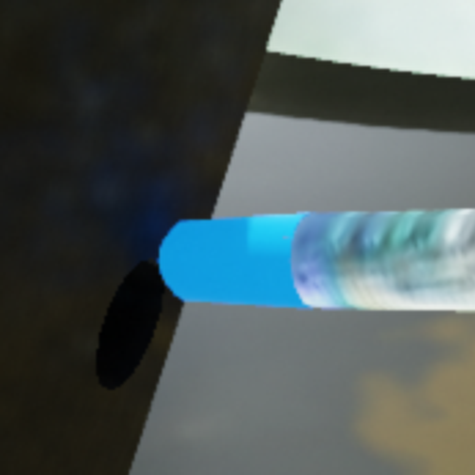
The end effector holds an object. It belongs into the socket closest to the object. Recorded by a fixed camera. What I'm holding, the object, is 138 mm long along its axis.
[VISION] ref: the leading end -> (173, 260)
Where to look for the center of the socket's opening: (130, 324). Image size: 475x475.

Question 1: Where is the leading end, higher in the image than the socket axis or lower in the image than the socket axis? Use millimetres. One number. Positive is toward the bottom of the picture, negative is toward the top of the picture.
-7.0
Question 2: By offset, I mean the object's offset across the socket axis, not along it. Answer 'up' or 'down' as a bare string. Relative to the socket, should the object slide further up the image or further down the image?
down
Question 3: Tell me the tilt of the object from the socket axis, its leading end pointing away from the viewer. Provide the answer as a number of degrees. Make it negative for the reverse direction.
15.7
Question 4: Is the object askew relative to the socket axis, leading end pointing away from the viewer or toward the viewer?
away
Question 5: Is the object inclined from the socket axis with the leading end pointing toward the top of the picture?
no
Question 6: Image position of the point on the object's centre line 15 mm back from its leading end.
(313, 260)
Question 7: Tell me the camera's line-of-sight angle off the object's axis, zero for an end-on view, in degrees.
55.0°
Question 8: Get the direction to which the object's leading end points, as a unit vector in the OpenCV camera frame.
[-0.87, 0.06, 0.50]
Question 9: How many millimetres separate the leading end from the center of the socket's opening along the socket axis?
2.2 mm
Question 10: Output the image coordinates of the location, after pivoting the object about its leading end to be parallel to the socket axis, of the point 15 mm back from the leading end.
(319, 311)
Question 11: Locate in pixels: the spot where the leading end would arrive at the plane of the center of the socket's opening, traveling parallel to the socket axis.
(153, 253)
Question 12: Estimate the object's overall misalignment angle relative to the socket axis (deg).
21.7°
